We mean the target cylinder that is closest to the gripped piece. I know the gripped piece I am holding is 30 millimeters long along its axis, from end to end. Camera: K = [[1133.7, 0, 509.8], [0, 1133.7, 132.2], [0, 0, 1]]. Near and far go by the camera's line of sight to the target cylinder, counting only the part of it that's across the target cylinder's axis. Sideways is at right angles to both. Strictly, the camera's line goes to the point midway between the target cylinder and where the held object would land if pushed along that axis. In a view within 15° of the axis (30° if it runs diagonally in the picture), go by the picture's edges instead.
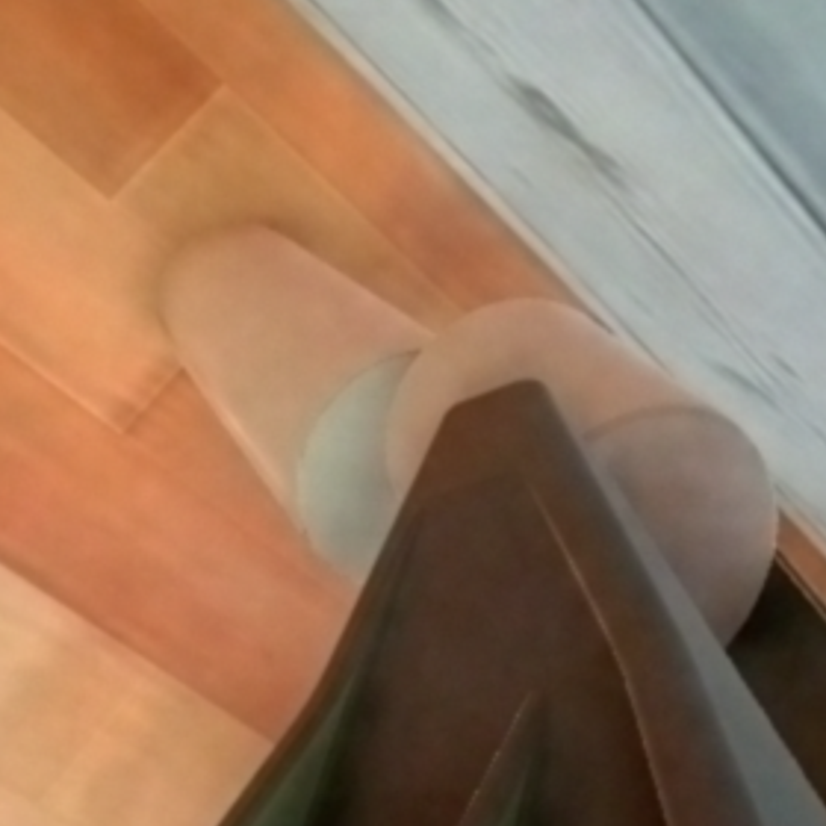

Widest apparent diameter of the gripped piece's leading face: 266 px
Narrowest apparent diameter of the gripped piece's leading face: 220 px
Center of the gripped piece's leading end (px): (511,423)
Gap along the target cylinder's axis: 15.1 mm
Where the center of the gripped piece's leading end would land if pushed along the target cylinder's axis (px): (454,383)
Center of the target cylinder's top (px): (415,469)
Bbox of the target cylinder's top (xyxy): [296, 349, 524, 590]
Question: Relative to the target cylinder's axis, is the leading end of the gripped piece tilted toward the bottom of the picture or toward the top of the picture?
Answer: Up
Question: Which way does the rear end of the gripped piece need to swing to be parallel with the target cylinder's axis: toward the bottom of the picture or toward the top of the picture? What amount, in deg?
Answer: Up, 6°
